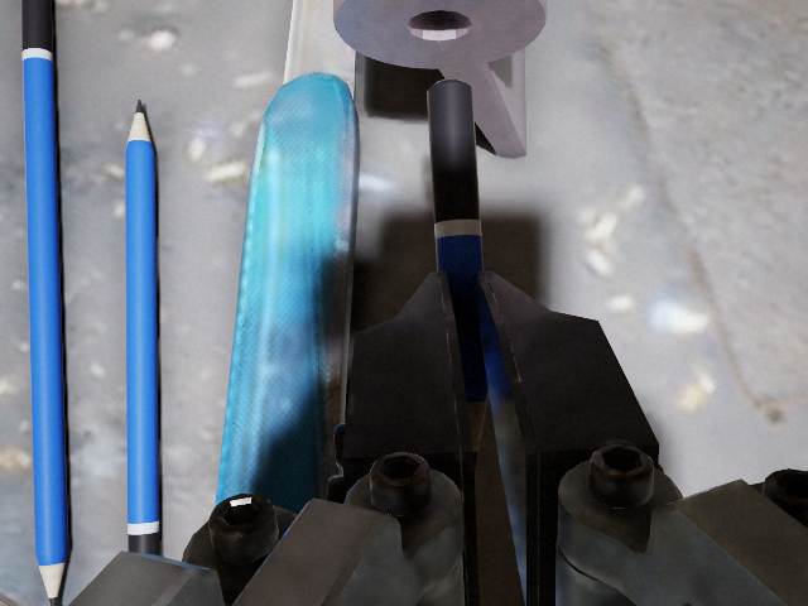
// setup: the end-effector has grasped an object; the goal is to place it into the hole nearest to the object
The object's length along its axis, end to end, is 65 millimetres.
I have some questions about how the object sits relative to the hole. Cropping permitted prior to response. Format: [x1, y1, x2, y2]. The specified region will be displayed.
[180, 0, 580, 400]
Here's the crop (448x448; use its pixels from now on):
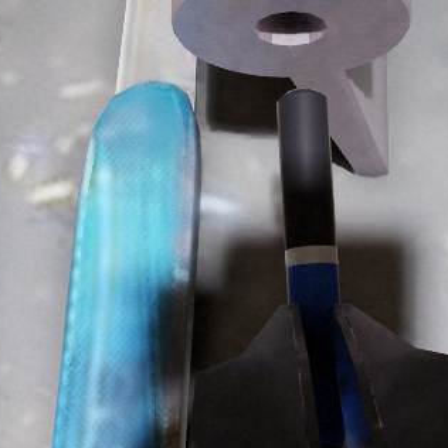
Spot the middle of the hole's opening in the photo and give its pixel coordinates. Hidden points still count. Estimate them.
(290, 29)
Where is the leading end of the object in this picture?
(301, 91)
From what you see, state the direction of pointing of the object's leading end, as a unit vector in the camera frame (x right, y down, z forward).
[-0.06, -1.00, 0.05]
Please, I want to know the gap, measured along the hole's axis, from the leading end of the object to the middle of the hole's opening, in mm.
10 mm
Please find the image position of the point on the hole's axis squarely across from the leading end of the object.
(291, 95)
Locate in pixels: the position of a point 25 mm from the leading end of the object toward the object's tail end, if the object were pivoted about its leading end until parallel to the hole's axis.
(302, 257)
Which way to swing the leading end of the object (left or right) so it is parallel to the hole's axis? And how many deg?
right, 3°
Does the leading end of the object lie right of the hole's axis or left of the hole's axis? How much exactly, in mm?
right, 2 mm
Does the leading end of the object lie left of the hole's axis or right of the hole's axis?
right
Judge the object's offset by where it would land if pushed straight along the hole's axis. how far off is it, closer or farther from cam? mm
closer, 2 mm
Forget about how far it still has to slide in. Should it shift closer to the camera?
No
